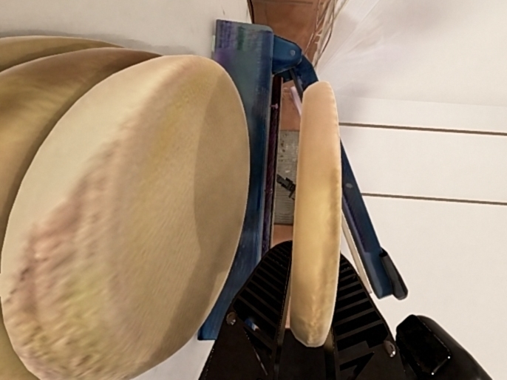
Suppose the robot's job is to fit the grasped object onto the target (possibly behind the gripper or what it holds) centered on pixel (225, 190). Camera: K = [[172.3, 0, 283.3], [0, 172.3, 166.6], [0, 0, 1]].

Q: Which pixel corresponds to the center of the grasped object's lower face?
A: (298,196)

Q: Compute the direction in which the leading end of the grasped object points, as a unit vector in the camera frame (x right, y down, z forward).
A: [-0.99, -0.05, 0.11]

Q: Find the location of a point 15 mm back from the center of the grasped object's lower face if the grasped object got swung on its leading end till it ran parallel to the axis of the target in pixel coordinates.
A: (318,197)

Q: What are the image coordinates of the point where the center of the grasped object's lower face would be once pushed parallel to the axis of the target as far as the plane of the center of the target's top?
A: (234,192)

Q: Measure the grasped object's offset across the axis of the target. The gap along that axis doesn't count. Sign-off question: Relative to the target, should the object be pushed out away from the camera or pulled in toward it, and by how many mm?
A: In toward the camera, 19 mm

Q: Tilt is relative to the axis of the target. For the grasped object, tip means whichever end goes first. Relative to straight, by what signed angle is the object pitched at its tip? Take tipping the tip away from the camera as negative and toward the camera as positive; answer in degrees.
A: -6°

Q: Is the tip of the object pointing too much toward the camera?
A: No
